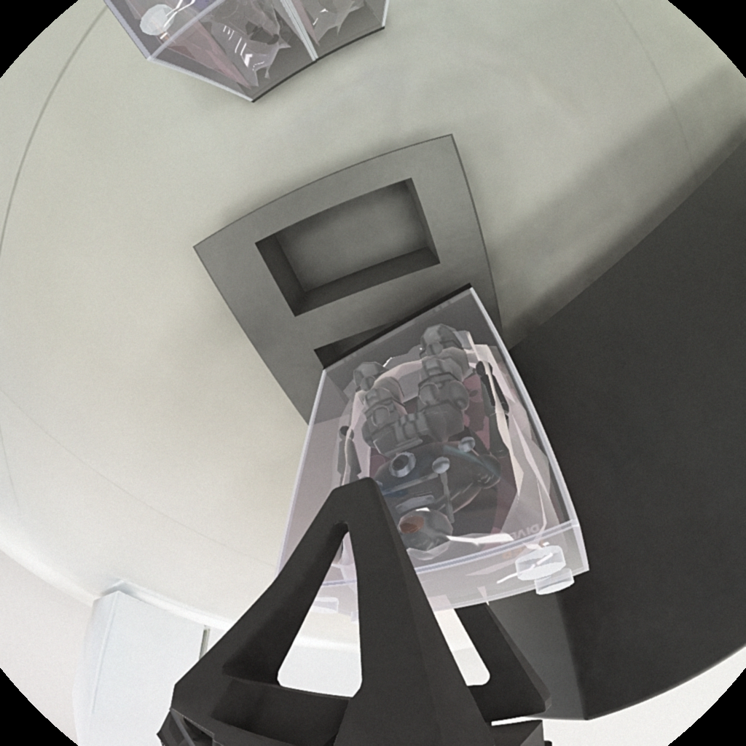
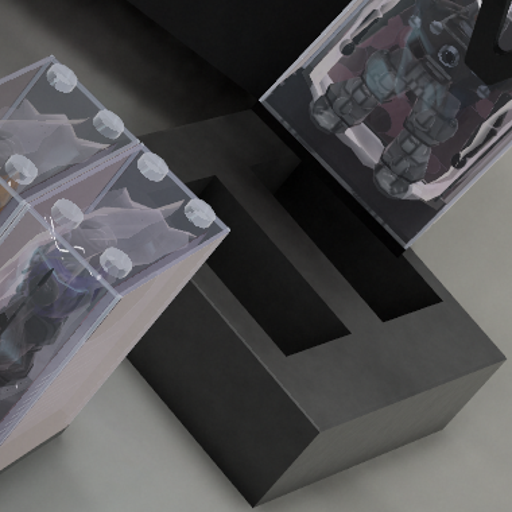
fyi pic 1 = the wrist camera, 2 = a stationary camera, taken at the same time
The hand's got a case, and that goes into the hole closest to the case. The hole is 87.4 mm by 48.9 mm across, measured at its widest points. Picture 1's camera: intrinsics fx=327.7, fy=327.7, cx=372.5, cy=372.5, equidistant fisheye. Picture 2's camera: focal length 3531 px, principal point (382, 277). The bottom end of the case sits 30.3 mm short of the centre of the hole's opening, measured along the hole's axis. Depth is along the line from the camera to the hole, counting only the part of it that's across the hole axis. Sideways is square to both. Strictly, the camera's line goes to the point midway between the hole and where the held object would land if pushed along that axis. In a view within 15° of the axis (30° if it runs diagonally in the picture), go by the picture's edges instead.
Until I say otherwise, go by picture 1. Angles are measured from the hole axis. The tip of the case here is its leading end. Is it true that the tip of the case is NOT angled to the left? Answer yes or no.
yes
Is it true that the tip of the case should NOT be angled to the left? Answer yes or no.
no
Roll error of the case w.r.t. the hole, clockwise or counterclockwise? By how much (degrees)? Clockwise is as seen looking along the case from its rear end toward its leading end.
13° counterclockwise
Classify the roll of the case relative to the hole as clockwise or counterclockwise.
Counterclockwise
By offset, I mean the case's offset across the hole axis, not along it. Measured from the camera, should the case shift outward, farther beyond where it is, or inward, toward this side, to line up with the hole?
Outward
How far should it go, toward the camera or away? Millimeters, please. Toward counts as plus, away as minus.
-18 mm
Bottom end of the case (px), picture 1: (416, 358)
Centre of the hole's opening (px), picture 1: (394, 357)
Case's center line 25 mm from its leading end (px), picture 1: (419, 389)
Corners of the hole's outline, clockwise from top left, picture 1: (313, 349), (451, 301), (468, 366), (345, 404)
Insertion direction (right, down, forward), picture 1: [-0.03, -0.59, 0.80]
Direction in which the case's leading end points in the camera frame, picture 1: [0.04, -0.60, 0.80]
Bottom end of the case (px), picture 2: (345, 164)
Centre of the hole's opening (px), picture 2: (346, 234)
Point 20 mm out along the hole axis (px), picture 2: (373, 202)
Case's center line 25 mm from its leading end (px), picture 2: (383, 126)
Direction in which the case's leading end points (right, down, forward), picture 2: [-0.61, 0.60, 0.51]
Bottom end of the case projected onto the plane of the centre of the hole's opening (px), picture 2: (303, 214)
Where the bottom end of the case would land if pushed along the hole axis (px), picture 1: (409, 329)
